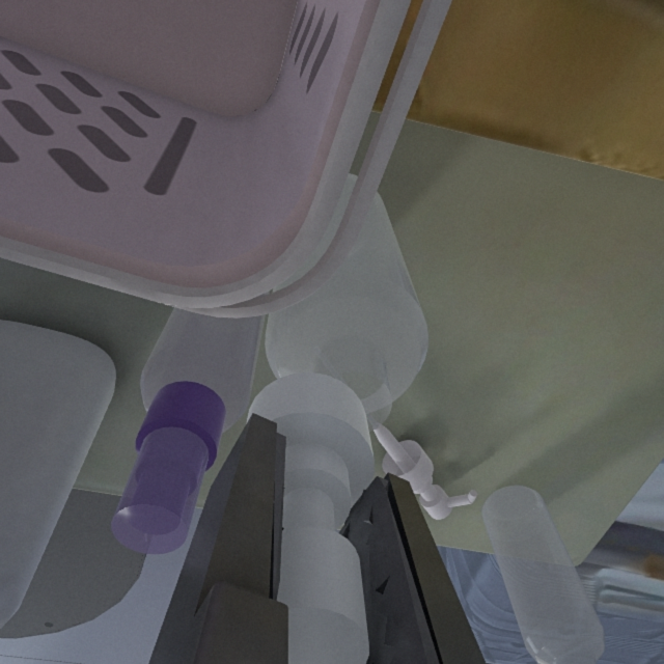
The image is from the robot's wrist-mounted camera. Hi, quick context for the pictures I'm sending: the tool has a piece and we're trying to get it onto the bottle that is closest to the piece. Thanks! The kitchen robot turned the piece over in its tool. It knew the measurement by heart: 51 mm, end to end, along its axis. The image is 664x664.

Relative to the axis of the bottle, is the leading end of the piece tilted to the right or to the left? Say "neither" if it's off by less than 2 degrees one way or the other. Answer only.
neither
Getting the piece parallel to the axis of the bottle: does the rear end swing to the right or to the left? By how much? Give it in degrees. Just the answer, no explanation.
0 degrees
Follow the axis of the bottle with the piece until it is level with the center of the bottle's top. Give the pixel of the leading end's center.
(309, 355)
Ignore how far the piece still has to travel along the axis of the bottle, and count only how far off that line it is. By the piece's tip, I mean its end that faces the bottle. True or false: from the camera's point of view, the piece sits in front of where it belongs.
True
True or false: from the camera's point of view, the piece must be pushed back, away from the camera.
True
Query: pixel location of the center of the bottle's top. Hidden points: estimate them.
(349, 371)
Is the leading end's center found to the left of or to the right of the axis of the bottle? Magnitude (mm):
left, 10.1 mm
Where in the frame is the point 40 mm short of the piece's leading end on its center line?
(299, 587)
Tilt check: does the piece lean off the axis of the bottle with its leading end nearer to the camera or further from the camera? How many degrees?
further, 6 degrees
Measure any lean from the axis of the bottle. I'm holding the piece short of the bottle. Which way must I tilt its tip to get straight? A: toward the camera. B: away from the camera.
A
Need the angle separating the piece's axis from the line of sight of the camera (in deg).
34 degrees
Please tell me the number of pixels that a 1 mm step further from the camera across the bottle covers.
3.2
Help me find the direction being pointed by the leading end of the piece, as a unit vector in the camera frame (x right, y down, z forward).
[-0.01, -0.41, 0.91]
